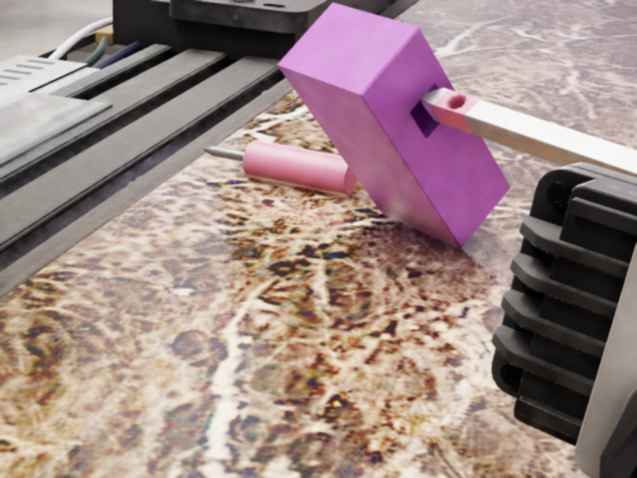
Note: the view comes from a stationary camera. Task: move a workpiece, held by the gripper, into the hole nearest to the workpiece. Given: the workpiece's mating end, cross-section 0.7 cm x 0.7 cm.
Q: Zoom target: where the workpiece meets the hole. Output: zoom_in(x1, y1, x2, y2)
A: zoom_in(370, 30, 520, 180)
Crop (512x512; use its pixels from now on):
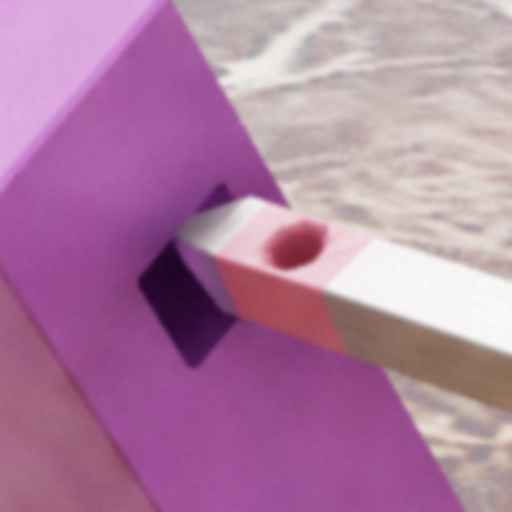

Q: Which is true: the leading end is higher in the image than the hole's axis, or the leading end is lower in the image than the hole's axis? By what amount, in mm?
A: Higher, 2.6 mm

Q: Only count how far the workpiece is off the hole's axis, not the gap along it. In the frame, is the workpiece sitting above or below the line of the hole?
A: Above

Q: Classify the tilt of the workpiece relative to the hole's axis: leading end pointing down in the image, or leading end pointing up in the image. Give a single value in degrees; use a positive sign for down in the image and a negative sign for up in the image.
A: 0

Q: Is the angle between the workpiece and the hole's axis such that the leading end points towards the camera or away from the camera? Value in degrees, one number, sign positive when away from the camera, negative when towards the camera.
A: 0

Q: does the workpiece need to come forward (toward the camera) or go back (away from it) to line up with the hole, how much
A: back, 4.5 mm

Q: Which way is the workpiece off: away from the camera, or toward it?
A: toward

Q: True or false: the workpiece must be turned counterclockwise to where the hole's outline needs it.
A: True

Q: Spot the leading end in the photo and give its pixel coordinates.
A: (185, 236)

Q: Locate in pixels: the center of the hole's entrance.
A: (207, 277)

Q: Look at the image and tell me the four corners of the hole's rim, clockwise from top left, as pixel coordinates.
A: (222, 179), (277, 272), (192, 373), (135, 281)

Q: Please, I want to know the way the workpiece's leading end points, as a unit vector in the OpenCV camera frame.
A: [-0.64, -0.32, 0.70]

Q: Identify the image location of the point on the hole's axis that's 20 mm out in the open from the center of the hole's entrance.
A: (381, 338)

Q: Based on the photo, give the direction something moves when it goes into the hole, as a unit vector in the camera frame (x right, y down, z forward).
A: [-0.63, -0.32, 0.71]

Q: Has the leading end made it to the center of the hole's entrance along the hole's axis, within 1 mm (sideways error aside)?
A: Yes

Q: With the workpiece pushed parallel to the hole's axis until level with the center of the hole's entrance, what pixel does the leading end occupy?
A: (182, 235)

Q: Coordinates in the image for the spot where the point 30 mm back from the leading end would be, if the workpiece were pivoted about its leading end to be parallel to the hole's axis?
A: (454, 329)
